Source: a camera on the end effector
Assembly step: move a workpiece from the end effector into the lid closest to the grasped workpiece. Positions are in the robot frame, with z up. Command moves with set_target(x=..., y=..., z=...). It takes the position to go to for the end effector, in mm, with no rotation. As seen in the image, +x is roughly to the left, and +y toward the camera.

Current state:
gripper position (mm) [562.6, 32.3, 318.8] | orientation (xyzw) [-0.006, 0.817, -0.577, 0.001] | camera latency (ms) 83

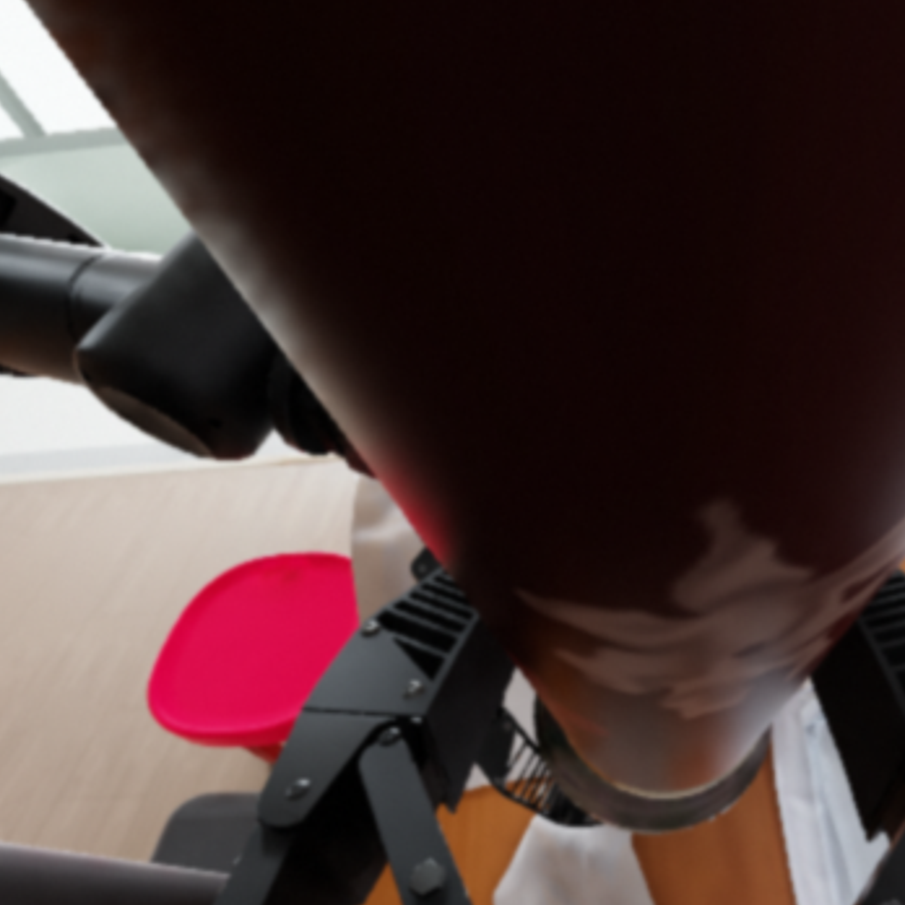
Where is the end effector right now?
[562.6, 32.3, 318.8]
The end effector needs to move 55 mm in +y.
set_target(x=562.6, y=87.3, z=318.8)
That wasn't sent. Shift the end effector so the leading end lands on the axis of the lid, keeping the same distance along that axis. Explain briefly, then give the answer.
Now at [562.6, 32.3, 318.8]
Move by [3.5, -8.2, 0.0]
x: 562.6 + 3.5 = 566.1
y: 32.3 - 8.2 = 24.1
z: 318.8 + 0.0 = 318.8
So: set_target(x=566.1, y=24.1, z=318.8)
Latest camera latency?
83 ms
